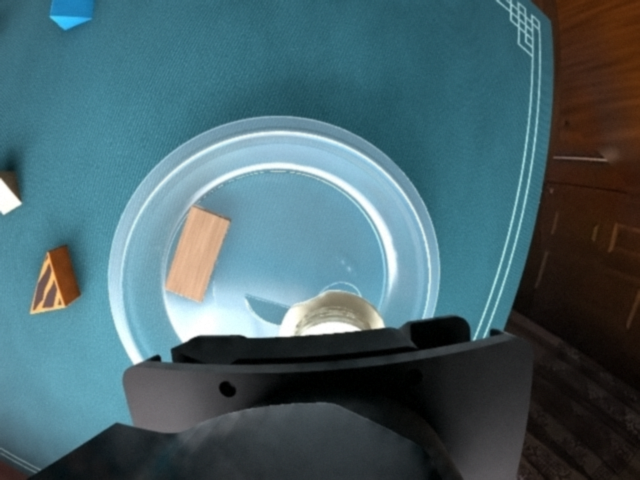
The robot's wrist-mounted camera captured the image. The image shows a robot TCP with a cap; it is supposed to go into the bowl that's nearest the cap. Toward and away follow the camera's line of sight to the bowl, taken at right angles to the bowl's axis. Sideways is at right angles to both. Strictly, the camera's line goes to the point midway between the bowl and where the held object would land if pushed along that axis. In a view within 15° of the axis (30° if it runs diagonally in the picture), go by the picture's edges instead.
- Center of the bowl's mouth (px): (285, 306)
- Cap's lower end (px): (332, 338)
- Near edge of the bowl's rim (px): (211, 147)
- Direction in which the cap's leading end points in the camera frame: [0.02, -0.21, 0.98]
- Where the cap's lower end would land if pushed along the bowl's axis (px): (323, 323)
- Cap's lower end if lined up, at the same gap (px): (290, 320)

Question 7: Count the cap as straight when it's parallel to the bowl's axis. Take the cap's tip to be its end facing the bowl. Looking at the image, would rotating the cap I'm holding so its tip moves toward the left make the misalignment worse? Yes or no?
No

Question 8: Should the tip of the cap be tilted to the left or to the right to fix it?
The tip should be tilted to the left.

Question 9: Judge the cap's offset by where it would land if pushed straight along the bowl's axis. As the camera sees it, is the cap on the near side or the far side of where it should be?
the far side
